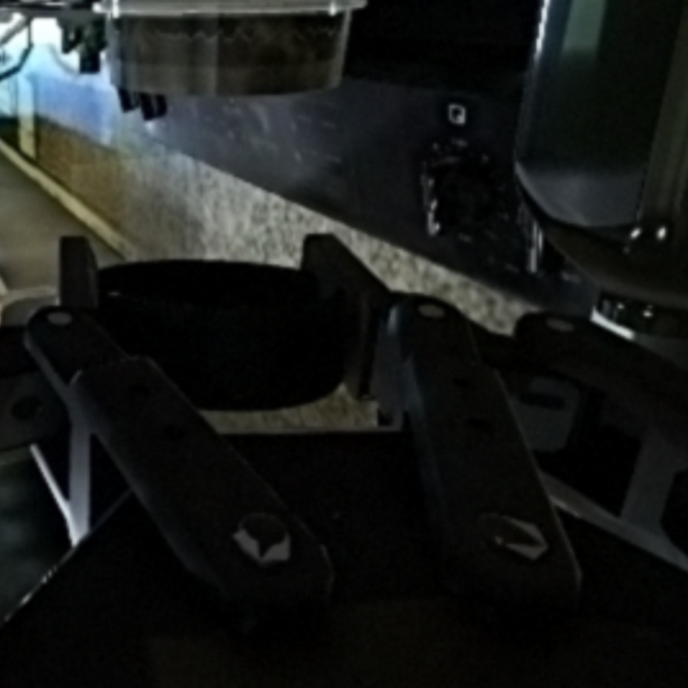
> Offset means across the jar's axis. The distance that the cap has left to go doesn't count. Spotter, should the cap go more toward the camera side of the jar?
No
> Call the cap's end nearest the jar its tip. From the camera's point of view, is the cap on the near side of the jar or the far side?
The near side.
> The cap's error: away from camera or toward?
Toward the camera.
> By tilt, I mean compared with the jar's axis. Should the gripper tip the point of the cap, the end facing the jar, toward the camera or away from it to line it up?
Toward the camera
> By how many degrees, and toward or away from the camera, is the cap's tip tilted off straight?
12.1 degrees, away from the camera.
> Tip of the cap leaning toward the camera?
No
